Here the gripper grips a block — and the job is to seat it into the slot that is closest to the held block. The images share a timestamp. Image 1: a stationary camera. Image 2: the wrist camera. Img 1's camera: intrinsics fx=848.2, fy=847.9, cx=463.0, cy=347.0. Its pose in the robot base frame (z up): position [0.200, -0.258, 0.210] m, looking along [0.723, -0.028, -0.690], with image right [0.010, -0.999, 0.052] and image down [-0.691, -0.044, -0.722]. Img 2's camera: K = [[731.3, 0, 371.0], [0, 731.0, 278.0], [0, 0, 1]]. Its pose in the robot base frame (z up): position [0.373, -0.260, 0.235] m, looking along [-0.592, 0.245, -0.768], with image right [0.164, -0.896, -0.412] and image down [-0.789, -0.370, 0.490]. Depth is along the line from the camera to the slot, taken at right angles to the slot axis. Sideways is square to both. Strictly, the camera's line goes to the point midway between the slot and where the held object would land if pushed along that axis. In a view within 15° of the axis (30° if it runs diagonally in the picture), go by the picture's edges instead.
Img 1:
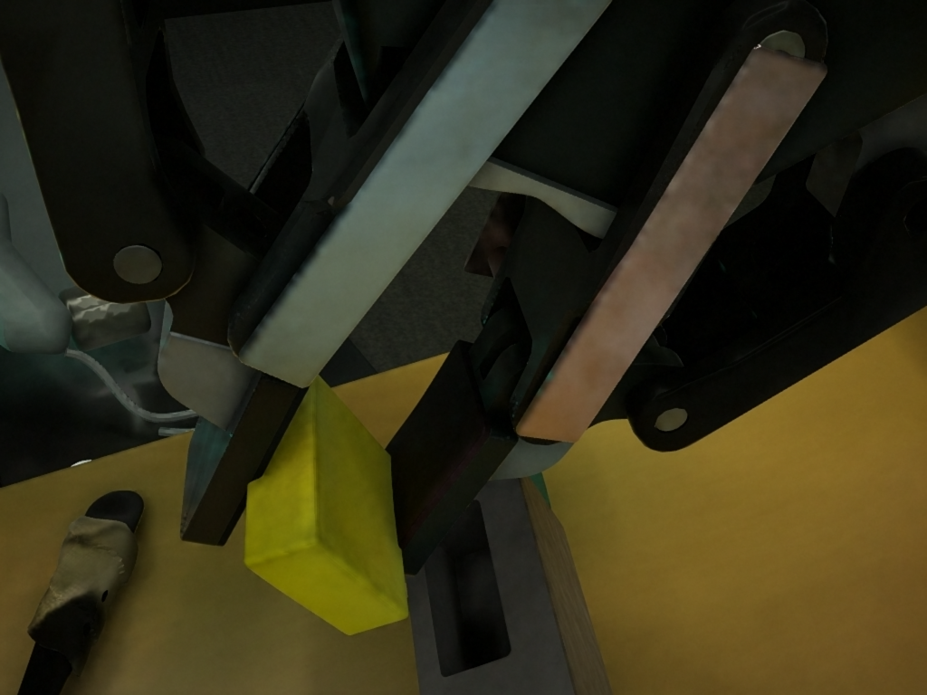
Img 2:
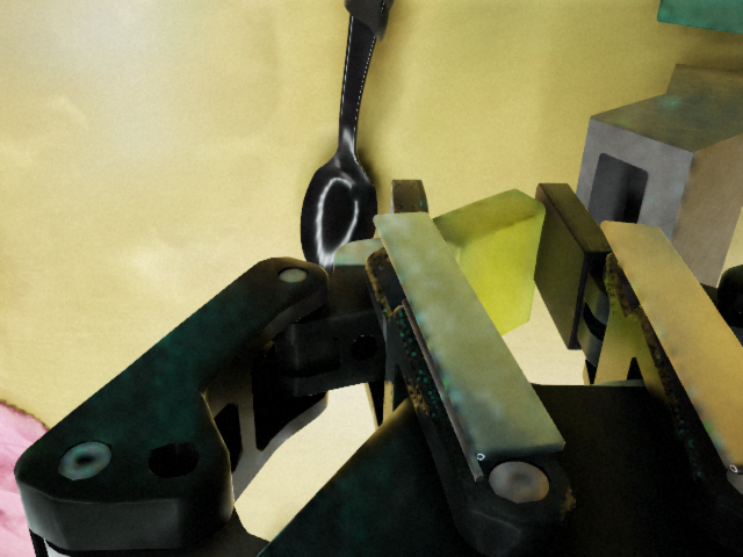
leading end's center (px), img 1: [373, 544]
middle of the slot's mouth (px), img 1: [461, 582]
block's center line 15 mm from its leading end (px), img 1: [329, 502]
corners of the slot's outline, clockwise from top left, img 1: [417, 521], [478, 496], [512, 654], [440, 680]
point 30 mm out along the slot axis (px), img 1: [387, 502]
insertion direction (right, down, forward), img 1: [0.41, 0.63, 0.66]
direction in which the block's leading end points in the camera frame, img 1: [0.40, 0.60, 0.69]
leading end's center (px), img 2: [523, 255]
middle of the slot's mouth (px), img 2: [609, 226]
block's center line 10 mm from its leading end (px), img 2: [494, 269]
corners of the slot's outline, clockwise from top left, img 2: [599, 151], [649, 170], [619, 298], [574, 275]
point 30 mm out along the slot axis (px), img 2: [528, 262]
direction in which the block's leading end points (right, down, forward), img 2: [0.78, -0.34, 0.52]
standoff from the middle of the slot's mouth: 24.5 mm
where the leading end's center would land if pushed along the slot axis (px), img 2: [587, 227]
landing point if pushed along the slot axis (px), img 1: [435, 605]

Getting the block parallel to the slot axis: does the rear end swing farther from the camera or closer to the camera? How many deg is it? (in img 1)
2 degrees farther

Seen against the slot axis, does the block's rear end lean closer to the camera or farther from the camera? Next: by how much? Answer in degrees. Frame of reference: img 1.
2 degrees closer

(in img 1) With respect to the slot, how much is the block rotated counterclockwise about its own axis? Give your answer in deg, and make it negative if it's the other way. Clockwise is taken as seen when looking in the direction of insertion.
-2

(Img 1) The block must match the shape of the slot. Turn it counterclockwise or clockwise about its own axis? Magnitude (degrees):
2 degrees counterclockwise
